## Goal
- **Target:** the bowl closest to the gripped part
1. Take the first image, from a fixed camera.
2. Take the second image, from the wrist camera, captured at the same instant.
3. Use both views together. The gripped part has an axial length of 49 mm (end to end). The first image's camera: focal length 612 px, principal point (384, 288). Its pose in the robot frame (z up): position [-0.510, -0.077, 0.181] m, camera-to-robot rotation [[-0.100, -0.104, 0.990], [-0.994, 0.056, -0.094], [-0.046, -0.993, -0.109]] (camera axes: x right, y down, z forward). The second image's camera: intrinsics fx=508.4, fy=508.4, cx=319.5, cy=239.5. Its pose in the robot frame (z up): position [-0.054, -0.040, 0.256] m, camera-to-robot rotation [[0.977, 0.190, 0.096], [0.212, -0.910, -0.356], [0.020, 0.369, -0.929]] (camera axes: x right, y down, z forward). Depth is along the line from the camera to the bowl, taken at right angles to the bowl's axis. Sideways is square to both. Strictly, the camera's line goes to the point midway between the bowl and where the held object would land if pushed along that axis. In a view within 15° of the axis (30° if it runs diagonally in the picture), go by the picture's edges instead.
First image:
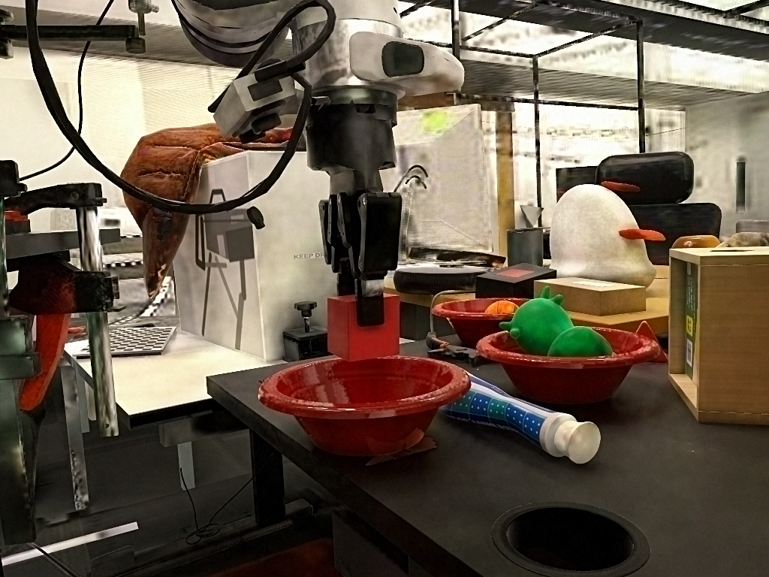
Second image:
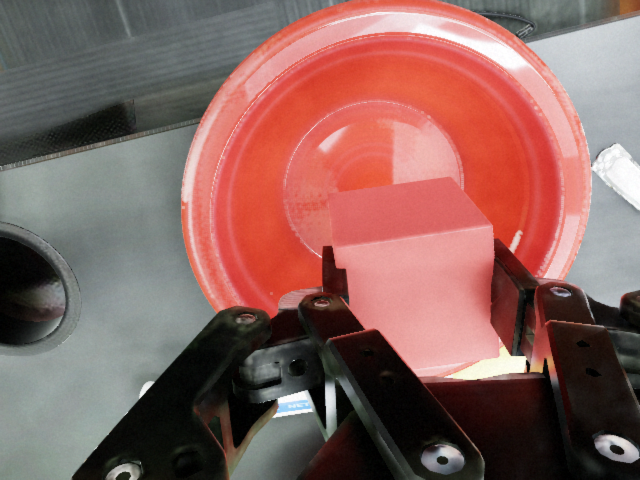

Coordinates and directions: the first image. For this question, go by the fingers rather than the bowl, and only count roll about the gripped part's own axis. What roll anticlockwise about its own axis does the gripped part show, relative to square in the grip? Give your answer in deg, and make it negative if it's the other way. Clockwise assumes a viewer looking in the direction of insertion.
+6

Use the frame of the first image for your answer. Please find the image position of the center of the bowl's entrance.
(365, 377)

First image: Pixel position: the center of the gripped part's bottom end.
(363, 353)

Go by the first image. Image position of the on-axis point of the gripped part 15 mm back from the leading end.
(362, 335)

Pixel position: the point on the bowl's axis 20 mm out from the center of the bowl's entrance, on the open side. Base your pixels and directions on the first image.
(364, 353)

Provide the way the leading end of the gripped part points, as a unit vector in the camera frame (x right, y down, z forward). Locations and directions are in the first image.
[0.04, 0.99, 0.11]

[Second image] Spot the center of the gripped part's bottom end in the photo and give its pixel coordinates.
(396, 240)

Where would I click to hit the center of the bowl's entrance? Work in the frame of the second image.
(387, 225)

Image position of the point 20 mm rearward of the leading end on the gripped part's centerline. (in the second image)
(404, 262)

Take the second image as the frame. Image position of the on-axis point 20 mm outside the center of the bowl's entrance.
(394, 242)

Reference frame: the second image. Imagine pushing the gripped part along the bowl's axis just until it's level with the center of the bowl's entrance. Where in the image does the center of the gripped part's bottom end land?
(388, 223)

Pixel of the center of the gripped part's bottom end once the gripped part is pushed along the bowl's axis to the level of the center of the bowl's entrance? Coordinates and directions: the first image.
(364, 377)

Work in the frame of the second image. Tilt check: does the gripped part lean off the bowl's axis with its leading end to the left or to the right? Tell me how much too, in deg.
1 deg right
